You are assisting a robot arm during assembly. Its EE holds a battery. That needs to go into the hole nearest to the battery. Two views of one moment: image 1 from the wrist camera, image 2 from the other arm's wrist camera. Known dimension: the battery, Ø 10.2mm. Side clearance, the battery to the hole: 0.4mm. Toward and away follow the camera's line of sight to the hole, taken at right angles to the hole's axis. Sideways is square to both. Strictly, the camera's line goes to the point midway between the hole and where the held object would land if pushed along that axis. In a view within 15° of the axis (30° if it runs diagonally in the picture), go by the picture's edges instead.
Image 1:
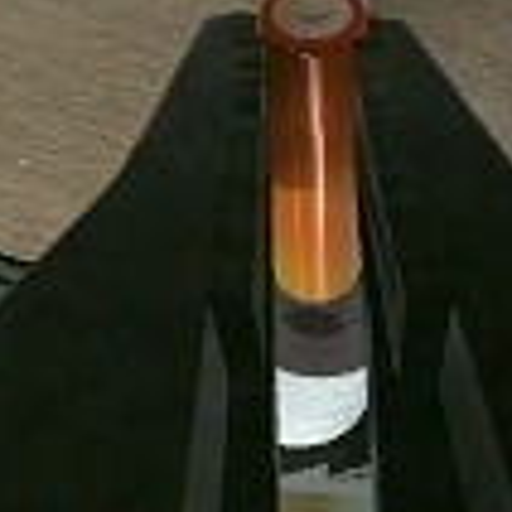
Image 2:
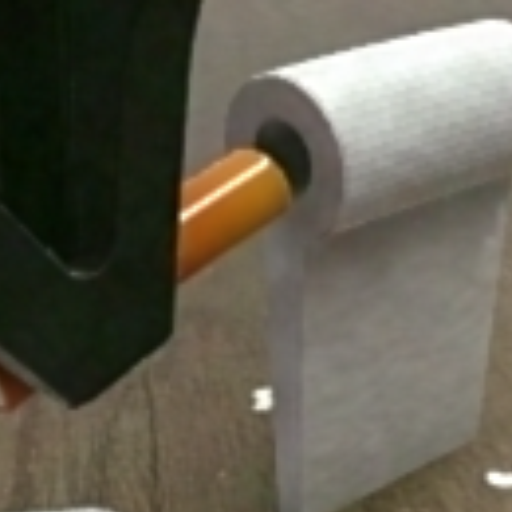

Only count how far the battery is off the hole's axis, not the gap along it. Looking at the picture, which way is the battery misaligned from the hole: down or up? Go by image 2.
Down

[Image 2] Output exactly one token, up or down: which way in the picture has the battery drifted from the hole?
down

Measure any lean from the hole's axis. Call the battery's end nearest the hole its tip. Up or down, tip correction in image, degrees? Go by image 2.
Down 12°

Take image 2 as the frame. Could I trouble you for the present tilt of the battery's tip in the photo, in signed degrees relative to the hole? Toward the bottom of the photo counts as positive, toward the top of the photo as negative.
-12°
